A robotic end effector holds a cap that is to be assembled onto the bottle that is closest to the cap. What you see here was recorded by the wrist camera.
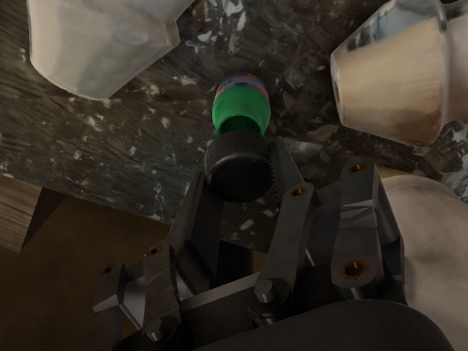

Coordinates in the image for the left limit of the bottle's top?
(215,134)
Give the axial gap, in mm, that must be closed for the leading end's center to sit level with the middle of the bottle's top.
29.7 mm
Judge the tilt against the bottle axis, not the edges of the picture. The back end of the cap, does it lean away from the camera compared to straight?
Yes
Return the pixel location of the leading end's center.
(238,157)
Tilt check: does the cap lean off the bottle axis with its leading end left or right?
Left
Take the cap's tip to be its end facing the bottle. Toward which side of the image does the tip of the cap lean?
Left
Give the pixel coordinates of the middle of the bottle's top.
(239,136)
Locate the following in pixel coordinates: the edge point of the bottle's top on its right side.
(263,137)
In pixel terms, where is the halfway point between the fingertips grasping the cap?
(245,172)
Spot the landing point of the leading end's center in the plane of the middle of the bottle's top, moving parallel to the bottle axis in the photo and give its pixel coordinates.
(239,135)
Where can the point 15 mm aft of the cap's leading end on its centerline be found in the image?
(242,177)
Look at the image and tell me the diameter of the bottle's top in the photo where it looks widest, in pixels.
48 px
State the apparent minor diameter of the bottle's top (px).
44 px
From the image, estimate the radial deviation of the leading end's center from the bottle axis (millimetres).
0.2 mm
